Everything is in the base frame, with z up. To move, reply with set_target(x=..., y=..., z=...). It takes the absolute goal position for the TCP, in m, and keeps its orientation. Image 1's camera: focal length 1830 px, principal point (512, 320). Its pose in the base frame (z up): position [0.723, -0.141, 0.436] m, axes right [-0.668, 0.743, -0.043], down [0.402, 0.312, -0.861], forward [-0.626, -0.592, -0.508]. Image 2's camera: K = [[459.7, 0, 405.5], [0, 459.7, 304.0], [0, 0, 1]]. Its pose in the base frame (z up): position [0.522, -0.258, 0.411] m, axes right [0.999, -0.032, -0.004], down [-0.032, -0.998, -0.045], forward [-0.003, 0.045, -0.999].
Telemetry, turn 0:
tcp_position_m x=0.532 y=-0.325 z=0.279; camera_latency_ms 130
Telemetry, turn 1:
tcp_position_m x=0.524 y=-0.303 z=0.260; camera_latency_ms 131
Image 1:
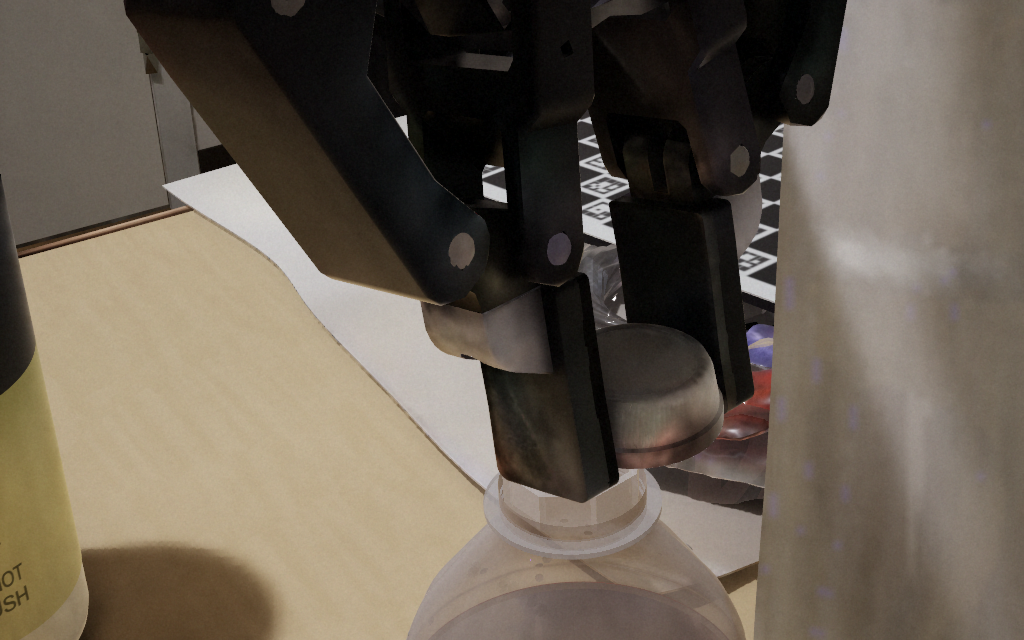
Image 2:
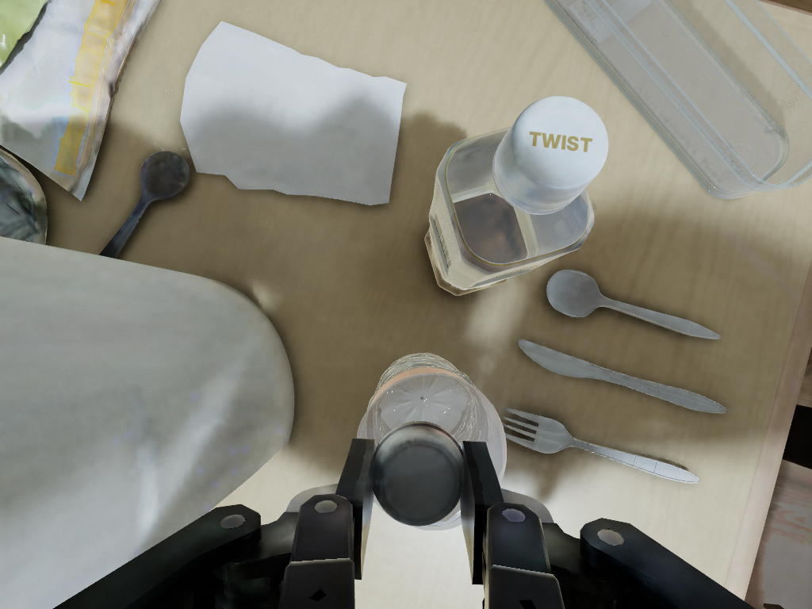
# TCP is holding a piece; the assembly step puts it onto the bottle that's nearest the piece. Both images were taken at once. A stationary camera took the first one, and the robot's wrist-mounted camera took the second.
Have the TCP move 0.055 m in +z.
set_target(x=0.524, y=-0.303, z=0.315)
